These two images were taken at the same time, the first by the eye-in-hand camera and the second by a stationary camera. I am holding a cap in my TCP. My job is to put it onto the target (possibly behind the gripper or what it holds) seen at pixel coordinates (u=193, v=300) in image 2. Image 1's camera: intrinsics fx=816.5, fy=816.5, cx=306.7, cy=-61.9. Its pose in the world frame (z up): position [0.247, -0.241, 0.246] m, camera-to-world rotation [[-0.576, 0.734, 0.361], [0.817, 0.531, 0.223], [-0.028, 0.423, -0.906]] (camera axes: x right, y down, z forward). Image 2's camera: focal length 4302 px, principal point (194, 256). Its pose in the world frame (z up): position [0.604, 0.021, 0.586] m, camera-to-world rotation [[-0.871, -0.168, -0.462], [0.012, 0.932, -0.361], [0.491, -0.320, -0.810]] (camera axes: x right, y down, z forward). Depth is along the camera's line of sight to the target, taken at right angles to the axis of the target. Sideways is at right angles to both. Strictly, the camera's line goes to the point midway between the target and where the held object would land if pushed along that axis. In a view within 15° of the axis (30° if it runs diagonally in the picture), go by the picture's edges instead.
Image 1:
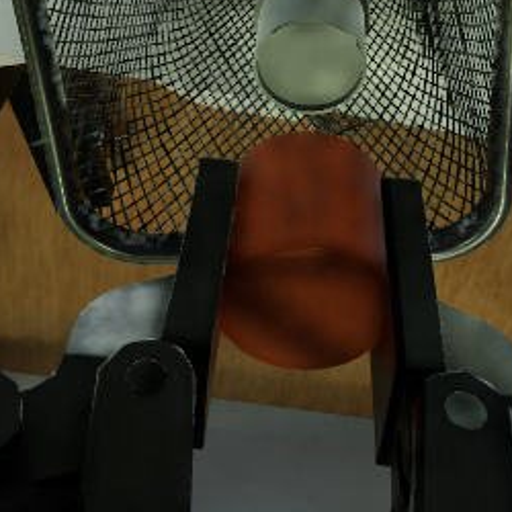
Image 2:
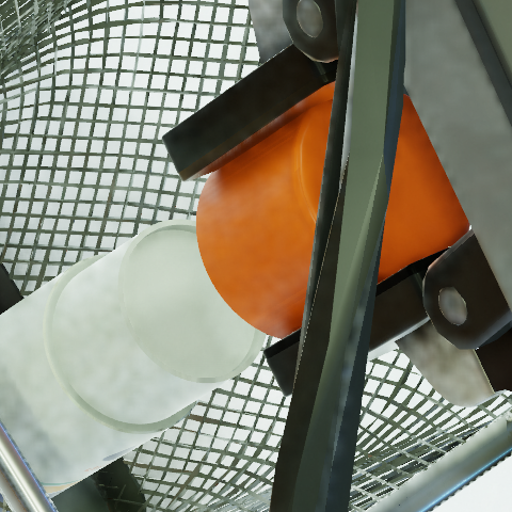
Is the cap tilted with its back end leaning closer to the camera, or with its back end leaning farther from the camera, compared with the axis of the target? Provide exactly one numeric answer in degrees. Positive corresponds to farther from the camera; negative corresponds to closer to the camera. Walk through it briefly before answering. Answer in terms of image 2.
If it were straight, the cap would be seen about 37° from end-on
It's seen about 37° from end-on
Its back end leans 37 - 37 = 0°
Final answer: 0

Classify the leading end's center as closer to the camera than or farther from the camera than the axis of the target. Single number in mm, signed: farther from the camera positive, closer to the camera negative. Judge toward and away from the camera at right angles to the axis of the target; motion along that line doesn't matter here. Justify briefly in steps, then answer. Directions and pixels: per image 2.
Image 2: leading end at (285, 243), target at (193, 300)
Image 1: leading end at (307, 192), target at (309, 67)
Let g be the gap along the axis, d the offset away from image 2's camera, and s the offset downward in image 2
s ≈ 0.1 mm
In image 2 it looks 14.2 mm out along the axis: 0.58 g + 0.81 d = 14.2
In image 1 it looks 21.8 mm out along the axis: 0.56 g - 0.83 d - 0.06 s = 21.8
Solving: g = 31.5 mm, d = -5.0 mm
Final answer: -5.0

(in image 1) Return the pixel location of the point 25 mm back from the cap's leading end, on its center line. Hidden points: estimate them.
(303, 311)

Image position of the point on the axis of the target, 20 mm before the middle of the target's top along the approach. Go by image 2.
(267, 254)

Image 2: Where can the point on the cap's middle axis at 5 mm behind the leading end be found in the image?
(304, 231)

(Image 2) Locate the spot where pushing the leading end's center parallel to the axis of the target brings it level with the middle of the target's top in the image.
(169, 317)

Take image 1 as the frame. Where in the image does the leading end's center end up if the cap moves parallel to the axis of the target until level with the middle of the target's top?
(311, 88)
